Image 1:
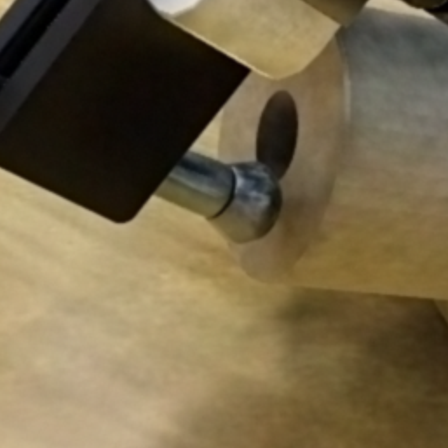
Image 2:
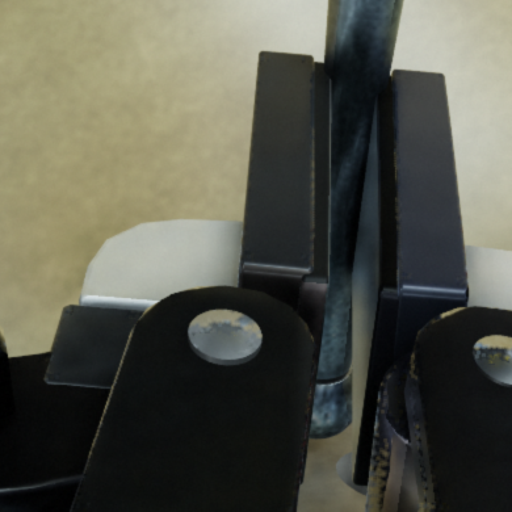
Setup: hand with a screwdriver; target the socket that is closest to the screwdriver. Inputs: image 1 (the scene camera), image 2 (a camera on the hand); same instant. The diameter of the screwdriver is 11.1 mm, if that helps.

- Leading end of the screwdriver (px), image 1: [263, 209]
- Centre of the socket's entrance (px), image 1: [276, 136]
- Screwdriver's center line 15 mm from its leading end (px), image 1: [171, 173]
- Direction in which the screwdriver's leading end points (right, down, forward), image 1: [0.74, 0.39, 0.55]
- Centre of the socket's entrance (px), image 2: [392, 475]
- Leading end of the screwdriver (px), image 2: [312, 416]
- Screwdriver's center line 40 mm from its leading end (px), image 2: [352, 99]
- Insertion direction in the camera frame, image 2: [-0.15, 0.98, 0.17]
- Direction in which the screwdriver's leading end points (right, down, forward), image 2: [-0.10, 0.90, 0.43]
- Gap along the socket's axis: 3 mm
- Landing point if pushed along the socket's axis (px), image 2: [308, 441]
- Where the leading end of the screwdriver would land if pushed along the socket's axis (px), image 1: [284, 212]
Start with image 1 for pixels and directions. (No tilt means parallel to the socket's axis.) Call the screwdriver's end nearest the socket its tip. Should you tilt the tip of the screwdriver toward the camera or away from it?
toward
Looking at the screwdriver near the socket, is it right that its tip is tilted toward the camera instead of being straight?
No
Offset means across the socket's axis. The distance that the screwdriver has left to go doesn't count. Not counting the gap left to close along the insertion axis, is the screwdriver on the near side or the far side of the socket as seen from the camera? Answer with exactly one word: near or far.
near
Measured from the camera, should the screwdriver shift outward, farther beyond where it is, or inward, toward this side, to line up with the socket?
Outward
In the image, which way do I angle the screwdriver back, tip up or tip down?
Tip up
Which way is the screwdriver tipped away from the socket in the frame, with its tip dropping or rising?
dropping
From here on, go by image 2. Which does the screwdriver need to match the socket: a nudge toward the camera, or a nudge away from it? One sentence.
It needs a nudge toward the camera.
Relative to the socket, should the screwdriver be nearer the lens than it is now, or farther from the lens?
Nearer
